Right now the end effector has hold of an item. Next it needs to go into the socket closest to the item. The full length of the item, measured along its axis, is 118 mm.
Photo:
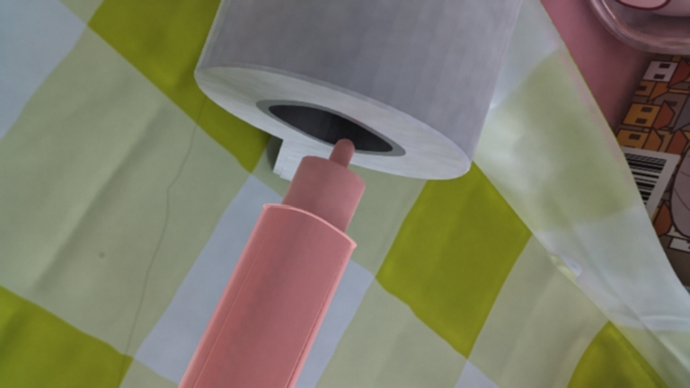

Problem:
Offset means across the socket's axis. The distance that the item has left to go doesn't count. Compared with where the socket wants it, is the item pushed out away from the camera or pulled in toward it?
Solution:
Pulled in
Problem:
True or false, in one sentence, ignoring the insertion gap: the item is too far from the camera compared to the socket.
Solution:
False, it is not too far from the camera.
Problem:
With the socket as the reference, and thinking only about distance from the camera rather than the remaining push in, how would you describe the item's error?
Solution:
Closer to the camera than the target
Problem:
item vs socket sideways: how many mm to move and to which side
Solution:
3 mm, left
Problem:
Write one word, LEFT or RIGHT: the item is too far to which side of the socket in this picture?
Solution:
RIGHT
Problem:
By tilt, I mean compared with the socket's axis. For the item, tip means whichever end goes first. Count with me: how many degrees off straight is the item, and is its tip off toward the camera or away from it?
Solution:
8 degrees, away from the camera.
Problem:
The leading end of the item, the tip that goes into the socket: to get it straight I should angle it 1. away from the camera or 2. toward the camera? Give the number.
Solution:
2
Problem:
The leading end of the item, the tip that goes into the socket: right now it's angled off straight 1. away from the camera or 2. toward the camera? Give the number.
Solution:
1
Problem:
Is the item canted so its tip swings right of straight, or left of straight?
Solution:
Right
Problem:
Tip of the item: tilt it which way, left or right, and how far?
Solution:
5° to the left
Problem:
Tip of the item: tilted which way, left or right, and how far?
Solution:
5° to the right
